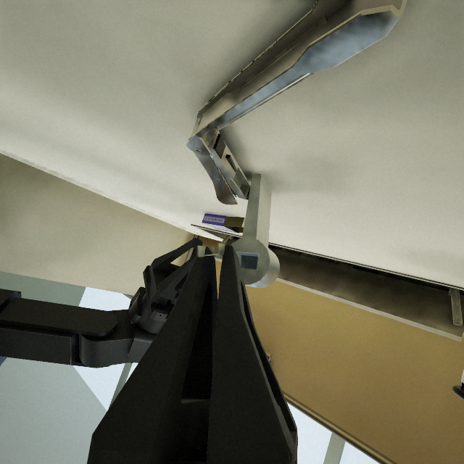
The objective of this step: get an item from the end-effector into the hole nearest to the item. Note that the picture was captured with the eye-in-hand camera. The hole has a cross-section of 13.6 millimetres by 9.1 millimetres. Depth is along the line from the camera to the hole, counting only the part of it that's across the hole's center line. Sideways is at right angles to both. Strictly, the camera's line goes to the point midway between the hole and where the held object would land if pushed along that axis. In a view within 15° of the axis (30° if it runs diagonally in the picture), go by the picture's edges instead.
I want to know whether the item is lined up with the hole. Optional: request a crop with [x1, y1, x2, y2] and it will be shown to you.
[160, 200, 260, 300]
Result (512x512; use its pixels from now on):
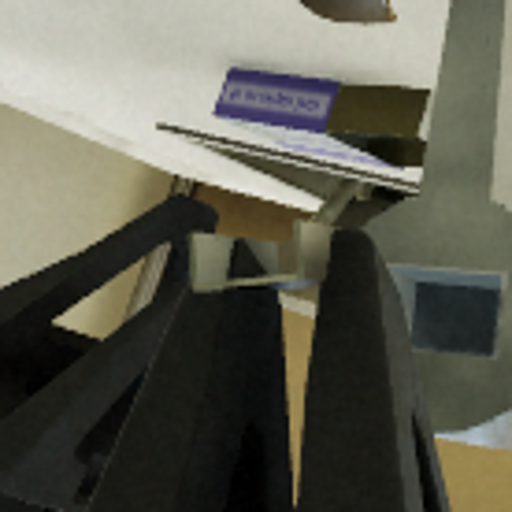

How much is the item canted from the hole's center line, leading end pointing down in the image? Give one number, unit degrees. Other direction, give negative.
-4.6

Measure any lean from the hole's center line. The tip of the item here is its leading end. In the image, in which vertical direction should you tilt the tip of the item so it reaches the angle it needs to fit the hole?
Down

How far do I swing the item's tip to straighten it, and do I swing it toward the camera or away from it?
9.6°, toward the camera

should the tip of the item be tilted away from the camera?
no

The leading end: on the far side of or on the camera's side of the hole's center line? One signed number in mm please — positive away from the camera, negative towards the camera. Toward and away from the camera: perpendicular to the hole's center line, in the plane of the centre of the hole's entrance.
1.6

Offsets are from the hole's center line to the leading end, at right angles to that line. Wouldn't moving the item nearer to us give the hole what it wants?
Yes

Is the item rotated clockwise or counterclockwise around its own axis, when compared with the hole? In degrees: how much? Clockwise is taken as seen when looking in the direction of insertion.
counterclockwise, 11.1°

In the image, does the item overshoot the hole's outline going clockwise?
No.

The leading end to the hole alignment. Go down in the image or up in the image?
up

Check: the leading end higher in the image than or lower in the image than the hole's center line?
lower
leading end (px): (319, 261)
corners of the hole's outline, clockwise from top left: (388, 266), (502, 276), (493, 356), (378, 344)
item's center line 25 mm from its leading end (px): (245, 255)
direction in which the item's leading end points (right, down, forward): [0.20, 0.08, 0.98]
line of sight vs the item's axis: 13.2°
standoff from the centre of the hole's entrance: 35.6 mm
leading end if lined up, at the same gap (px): (337, 261)
